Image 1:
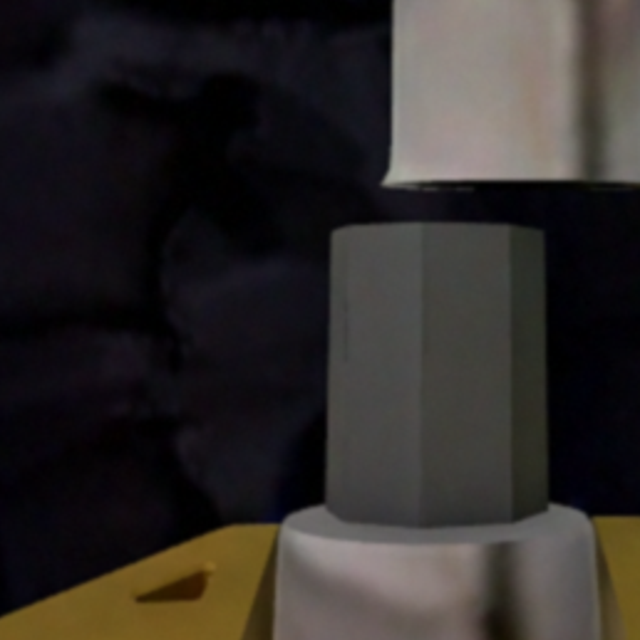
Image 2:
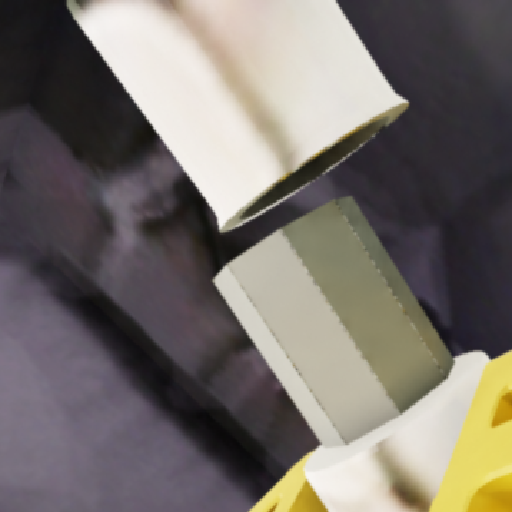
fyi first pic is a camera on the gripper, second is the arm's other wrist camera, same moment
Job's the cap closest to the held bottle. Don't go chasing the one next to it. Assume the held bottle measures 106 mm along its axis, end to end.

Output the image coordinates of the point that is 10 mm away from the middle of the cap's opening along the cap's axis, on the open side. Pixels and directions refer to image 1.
(523, 306)
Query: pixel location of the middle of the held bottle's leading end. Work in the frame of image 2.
(282, 236)
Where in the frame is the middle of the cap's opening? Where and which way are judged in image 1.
(523, 185)
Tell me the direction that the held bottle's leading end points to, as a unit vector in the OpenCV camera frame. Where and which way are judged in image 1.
[-0.01, -0.98, 0.20]
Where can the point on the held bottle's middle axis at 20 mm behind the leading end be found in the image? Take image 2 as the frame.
(382, 390)
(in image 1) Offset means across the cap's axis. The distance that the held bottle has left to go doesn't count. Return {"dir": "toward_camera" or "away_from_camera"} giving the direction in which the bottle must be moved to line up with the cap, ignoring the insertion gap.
{"dir": "away_from_camera"}
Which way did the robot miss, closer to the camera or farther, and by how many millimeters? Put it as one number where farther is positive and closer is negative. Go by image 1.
-2.1 mm
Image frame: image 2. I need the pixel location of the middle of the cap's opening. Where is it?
(315, 168)
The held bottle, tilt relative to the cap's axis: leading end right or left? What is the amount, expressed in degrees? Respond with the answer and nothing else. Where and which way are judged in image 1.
1° left
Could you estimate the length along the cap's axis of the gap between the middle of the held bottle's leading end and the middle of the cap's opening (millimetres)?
3.7
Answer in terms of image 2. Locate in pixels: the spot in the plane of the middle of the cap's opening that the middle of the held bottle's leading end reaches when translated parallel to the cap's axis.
(261, 207)
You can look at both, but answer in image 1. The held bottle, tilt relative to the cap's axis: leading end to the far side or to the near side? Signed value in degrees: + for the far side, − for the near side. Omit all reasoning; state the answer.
5
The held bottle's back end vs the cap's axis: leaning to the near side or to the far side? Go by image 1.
Near side
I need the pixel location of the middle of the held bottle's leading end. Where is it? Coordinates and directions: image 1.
(436, 229)
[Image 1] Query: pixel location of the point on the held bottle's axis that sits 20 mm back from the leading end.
(438, 485)
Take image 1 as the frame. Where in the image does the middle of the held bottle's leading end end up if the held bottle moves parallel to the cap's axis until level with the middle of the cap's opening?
(436, 184)
